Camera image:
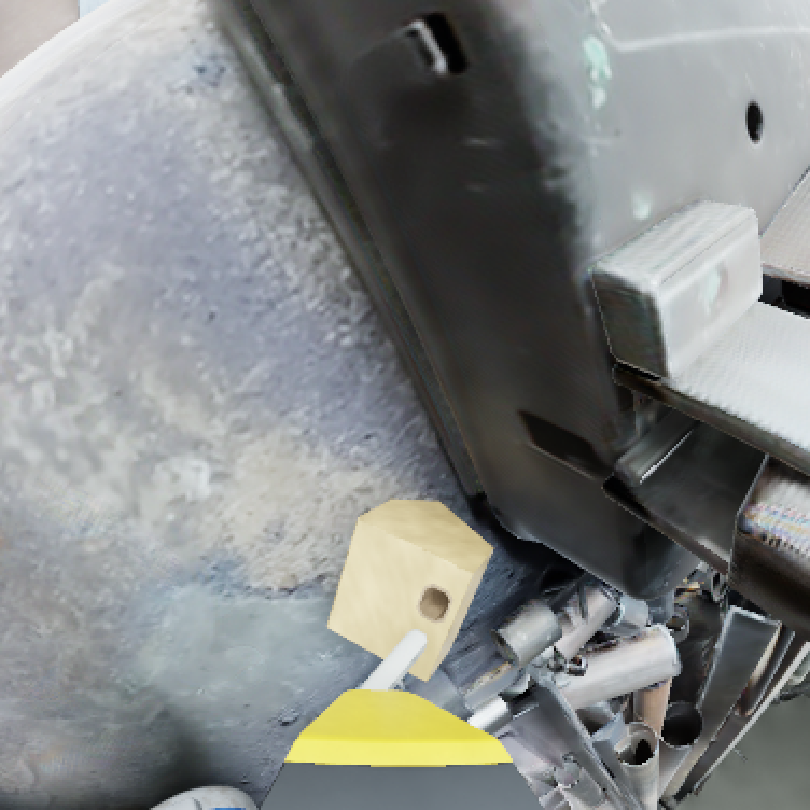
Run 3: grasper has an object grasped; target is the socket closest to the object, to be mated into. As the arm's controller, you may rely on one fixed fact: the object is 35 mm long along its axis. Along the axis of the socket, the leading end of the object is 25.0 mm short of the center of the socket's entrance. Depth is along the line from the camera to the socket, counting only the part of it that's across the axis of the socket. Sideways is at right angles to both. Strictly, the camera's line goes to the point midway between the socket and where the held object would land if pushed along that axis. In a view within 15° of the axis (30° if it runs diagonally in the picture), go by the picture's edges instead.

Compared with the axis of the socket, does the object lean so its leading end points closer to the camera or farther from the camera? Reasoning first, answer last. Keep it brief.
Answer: If it were straight, the object would be seen about 36° from end-on
It's seen about 53° from end-on
Its back end leans 53 - 36 = 17° farther from the camera, so its leading end points closer to the camera
Answer: closer
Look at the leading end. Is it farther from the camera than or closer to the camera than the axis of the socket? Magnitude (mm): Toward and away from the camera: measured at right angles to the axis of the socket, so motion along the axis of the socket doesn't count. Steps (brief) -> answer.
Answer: Leading end at x=420, y=637, socket at x=434, y=604
Gap along the axis ≈ 25.0 mm
Pushed straight in, it lands at x=451, y=599
Its miss has a component of 14.8 px closer to the camera
Scale that way ≈ 2.86 px/mm
Offset = 14.8 / 2.86 = 5.2 mm
Answer: closer, 5.2 mm
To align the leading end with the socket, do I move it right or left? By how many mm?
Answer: left, 3.1 mm
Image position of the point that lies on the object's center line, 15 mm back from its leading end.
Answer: x=388, y=675
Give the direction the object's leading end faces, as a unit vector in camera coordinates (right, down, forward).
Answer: [0.53, -0.46, 0.71]
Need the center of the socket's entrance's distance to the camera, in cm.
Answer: 15.8 cm
